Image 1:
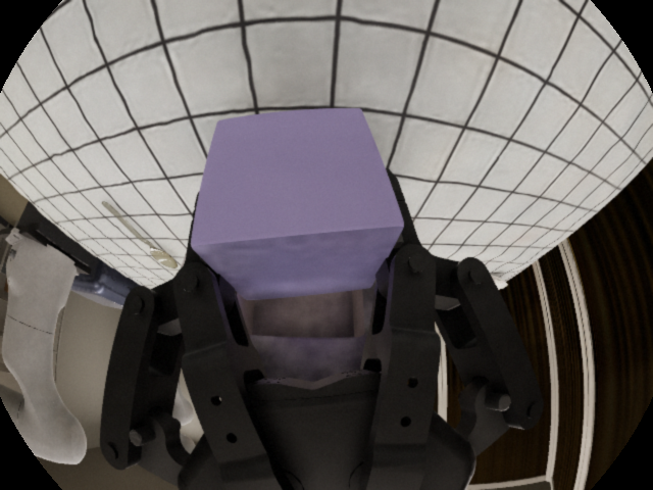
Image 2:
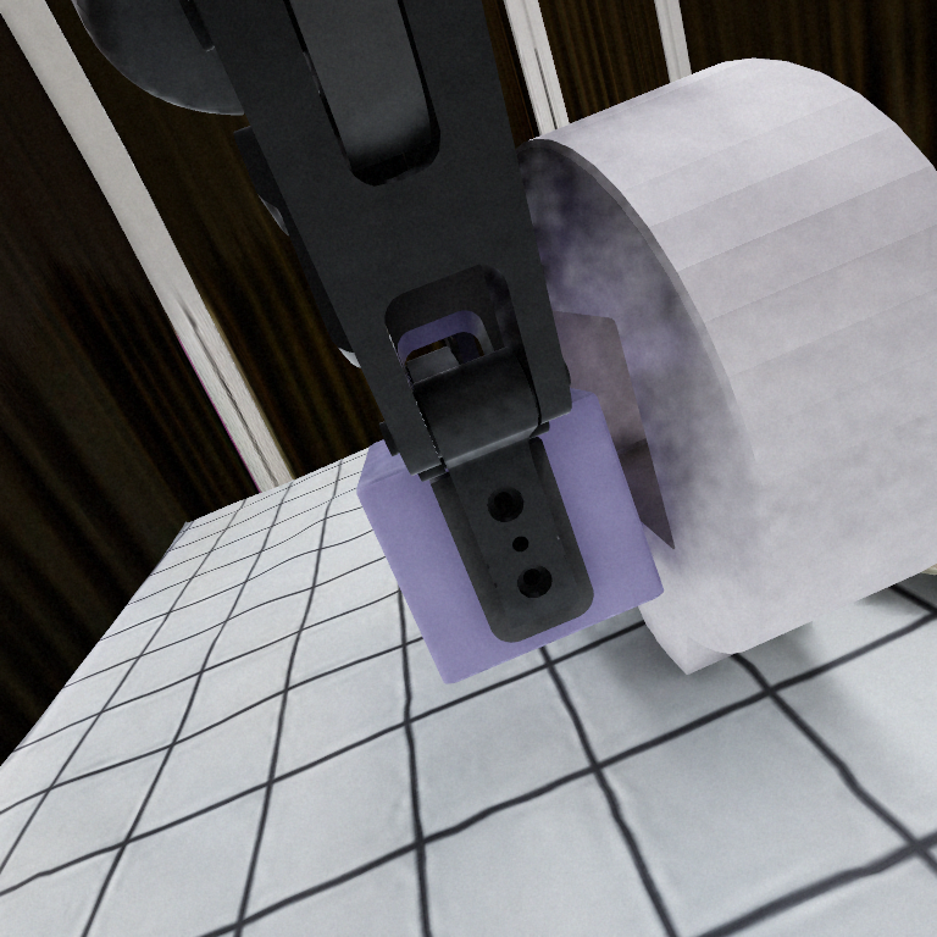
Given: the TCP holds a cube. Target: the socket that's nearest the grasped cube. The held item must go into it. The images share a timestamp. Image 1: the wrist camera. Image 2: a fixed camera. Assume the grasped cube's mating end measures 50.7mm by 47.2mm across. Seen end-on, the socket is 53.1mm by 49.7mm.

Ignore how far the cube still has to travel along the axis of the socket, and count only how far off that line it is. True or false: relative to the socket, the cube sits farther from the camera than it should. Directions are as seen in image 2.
True
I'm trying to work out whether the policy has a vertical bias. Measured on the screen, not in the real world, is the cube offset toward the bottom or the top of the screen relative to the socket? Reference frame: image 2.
Bottom
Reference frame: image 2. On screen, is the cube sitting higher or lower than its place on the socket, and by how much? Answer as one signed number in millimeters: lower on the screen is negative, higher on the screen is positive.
-12.4 mm
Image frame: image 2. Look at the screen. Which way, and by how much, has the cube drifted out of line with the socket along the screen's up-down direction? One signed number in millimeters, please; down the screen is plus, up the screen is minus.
+12.4 mm
